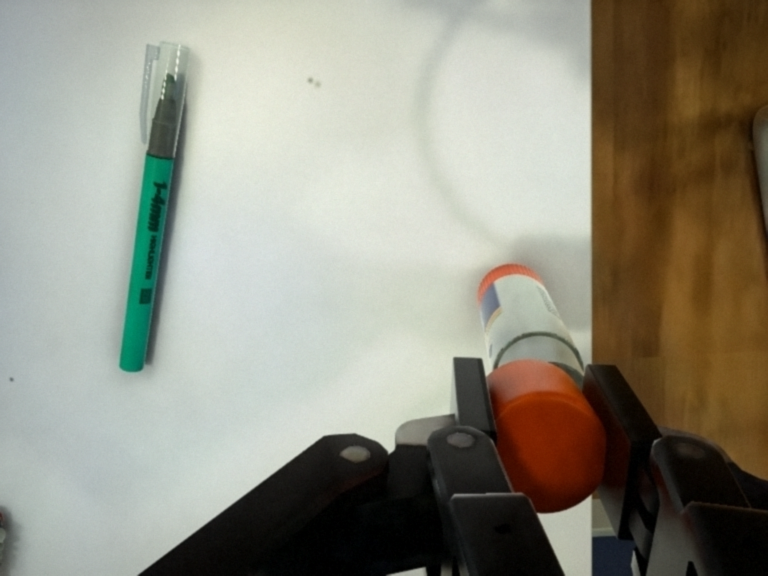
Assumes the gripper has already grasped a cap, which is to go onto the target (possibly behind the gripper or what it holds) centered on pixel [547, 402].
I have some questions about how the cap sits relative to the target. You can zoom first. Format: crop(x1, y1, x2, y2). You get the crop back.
crop(400, 290, 680, 570)
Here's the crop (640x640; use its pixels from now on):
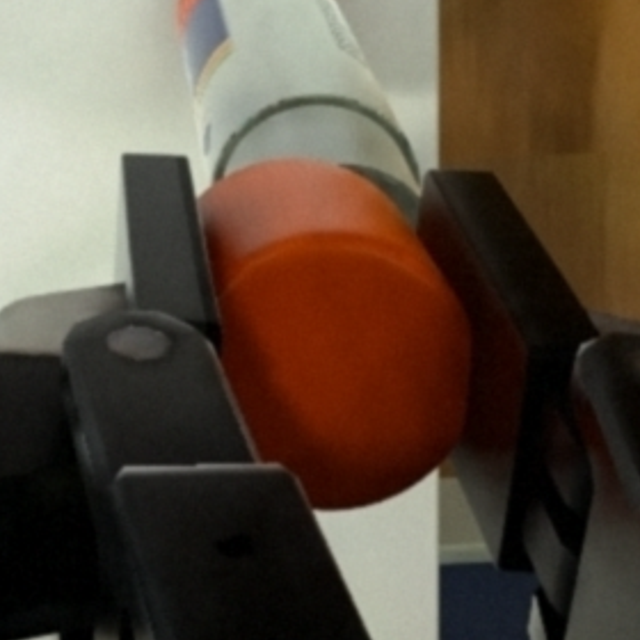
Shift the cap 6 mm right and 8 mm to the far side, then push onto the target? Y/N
No. Swing the cap's tail end 3° left and 6° to the far side, pivoting on its leading end. Then make that move, and push it straight on.
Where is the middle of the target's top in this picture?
(338, 257)
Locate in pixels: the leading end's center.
(290, 282)
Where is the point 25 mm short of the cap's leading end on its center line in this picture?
(330, 377)
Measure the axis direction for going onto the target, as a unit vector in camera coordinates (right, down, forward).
[0.07, -0.29, 0.96]
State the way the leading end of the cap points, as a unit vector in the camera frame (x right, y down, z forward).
[0.06, -0.17, 0.98]
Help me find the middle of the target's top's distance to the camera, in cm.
19.6 cm
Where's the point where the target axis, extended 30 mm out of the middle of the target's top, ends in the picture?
(384, 390)
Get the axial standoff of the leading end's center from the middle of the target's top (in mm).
18 mm
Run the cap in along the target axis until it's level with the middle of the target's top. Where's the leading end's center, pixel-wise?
(271, 209)
